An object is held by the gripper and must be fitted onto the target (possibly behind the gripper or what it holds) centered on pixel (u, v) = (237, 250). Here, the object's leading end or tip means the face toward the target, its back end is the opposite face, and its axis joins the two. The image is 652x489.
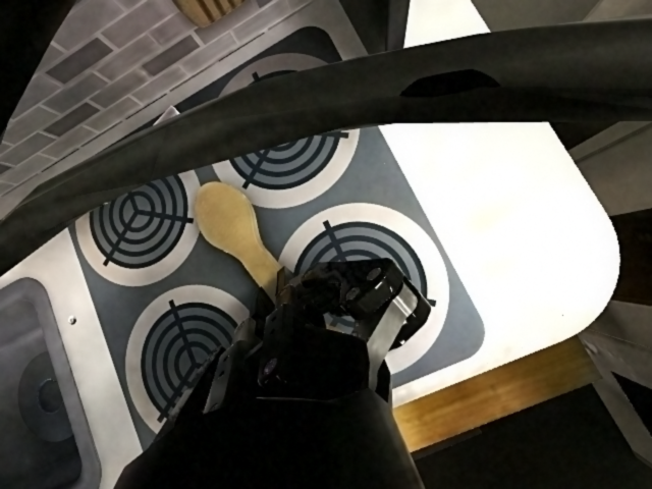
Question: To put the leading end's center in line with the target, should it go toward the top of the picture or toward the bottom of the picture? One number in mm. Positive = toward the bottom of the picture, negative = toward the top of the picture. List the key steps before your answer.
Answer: Leading end at (266, 273), target at (237, 250)
Gap along the axis ≈ 1.8 mm
Pushed straight on, it lands at (267, 273)
Its miss has a component of 22.6 px toward the bottom of the picture
Scale that way ≈ 1.38 px/mm
Offset = 22.6 / 1.38 = 16.4 mm
Final answer: -16.4

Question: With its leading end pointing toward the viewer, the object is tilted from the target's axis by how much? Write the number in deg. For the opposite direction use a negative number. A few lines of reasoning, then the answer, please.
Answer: Leading end at (266, 273)
10 mm back along its center line: (260, 273)
If it were straight, that would be at (260, 273)
The difference has a component of 0.0 px away from the viewer
At about 1.4 px/mm, that's 0.0 / 1.4 = 0.0 mm
Its back end leans asin(0.0 / 10) = 0° that way
Final answer: 0

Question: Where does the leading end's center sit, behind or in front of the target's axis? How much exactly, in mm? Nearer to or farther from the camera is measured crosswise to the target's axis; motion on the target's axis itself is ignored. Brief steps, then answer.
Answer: Leading end at (266, 273), target at (237, 250)
Gap along the axis ≈ 1.8 mm
Pushed straight on, it lands at (267, 273)
Its miss has a component of 31.0 px toward the viewer
Scale that way ≈ 1.29 px/mm
Offset = 31.0 / 1.29 = 24.0 mm
Final answer: 24.0 mm in front
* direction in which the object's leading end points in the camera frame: [0.18, 0.06, 0.98]
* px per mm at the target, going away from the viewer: 1.3
